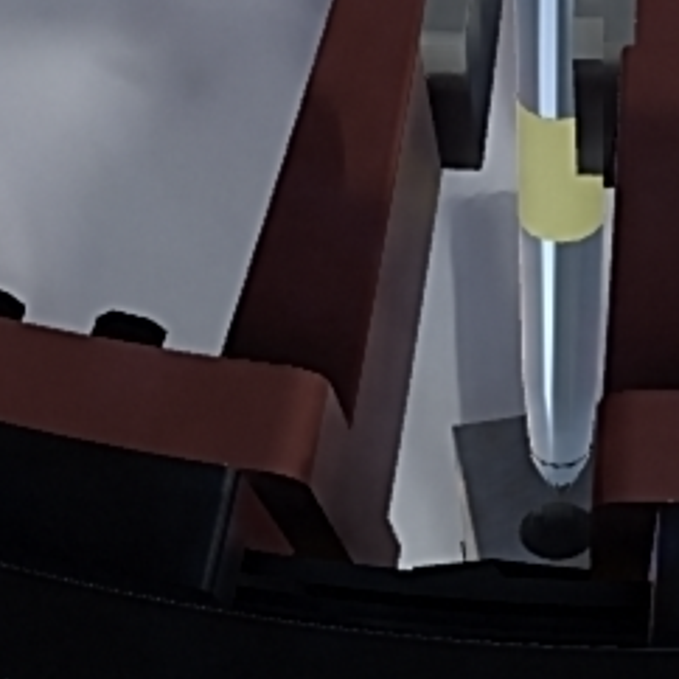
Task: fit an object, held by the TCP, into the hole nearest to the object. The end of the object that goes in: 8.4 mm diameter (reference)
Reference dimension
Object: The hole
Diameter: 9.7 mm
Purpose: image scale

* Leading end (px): (559, 489)
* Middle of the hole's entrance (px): (557, 531)
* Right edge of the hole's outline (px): (597, 529)
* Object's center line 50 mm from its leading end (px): (561, 223)
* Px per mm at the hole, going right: 8.0
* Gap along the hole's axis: 11.0 mm
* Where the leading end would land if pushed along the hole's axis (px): (560, 531)
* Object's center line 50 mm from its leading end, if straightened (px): (553, 240)
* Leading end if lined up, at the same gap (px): (556, 489)

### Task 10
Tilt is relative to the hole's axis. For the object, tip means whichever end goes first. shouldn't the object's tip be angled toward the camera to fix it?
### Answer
no

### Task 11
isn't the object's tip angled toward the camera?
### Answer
yes

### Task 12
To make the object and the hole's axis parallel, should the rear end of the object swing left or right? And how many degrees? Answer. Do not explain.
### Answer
Left, 1.0°

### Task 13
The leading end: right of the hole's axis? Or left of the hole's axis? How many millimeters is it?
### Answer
Right, 0.4 mm
